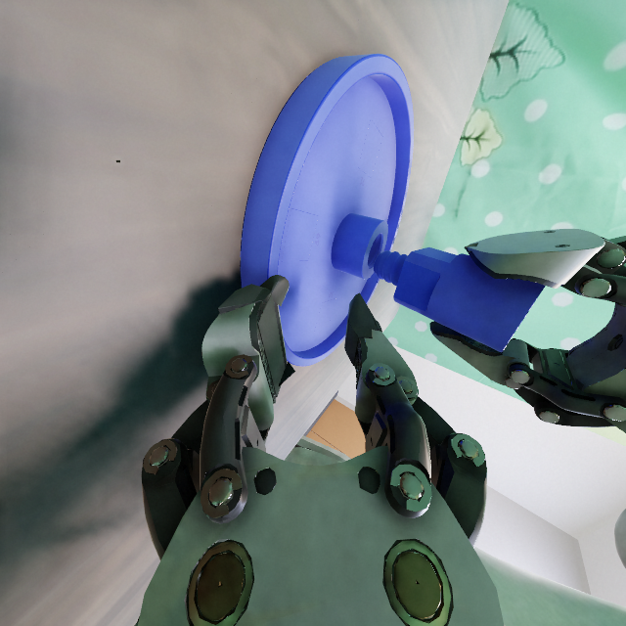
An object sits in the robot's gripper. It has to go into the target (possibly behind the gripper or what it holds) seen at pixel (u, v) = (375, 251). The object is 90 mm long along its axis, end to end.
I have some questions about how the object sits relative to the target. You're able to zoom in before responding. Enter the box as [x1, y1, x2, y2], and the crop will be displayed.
[320, 190, 500, 370]
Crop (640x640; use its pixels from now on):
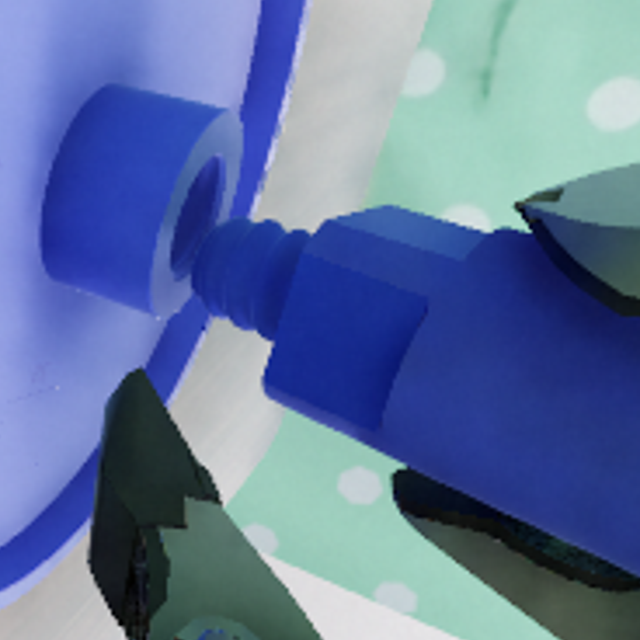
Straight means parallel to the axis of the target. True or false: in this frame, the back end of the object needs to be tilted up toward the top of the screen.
True
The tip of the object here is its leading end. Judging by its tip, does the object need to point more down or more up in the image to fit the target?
down
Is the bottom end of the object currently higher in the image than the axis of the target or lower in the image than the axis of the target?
Lower
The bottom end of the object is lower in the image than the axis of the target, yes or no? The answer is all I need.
Yes
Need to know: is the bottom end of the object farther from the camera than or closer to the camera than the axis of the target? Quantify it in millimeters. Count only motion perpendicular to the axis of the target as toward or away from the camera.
Can't tell exactly from this view: somewhere between 0.0 mm and 11.0 mm farther. I'd look again from closer, or from another side.
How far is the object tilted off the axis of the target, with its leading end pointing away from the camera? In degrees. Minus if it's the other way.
+13.5
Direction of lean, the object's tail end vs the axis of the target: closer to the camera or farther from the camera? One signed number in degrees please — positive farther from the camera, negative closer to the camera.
-13.5
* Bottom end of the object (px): (214, 258)
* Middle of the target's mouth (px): (198, 219)
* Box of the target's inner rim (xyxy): [169, 156, 225, 279]
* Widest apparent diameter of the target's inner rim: 130 px
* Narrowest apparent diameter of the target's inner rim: 36 px
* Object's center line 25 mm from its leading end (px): (323, 299)
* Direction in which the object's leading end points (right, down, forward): [-0.67, -0.44, 0.60]
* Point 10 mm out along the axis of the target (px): (244, 232)
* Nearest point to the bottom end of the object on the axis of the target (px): (222, 226)
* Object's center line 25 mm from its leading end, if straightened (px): (333, 295)
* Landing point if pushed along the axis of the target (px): (190, 251)
